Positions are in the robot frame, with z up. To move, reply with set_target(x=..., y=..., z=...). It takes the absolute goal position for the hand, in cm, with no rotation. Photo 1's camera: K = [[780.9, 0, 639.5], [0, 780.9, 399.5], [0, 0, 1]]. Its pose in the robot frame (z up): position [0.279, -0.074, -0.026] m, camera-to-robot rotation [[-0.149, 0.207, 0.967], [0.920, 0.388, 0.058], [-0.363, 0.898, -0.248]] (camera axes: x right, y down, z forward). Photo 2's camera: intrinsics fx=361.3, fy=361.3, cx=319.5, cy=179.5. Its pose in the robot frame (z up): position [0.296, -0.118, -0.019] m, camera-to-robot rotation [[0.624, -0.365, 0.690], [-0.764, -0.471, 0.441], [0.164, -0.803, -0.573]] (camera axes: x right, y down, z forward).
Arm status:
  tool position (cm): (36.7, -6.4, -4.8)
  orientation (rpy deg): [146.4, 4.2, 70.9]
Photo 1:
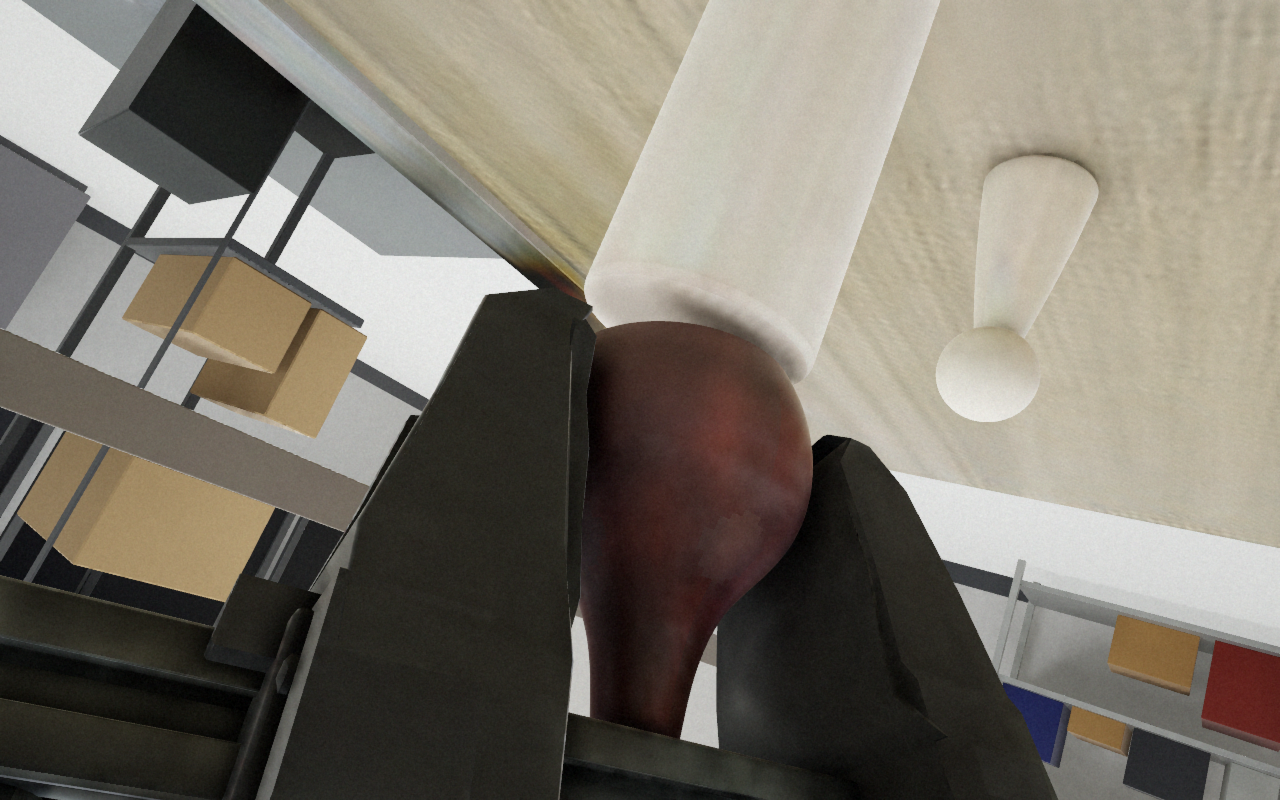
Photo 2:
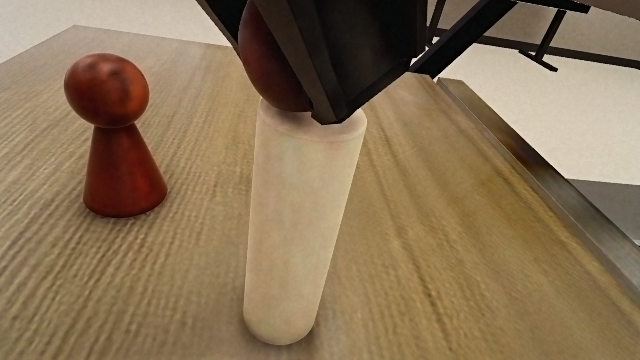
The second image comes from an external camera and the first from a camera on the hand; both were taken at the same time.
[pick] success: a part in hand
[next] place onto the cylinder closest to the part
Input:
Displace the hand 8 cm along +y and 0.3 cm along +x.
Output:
set_target(x=37.0, y=1.6, z=-4.8)

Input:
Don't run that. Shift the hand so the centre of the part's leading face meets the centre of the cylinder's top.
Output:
set_target(x=36.7, y=-6.4, z=-5.5)
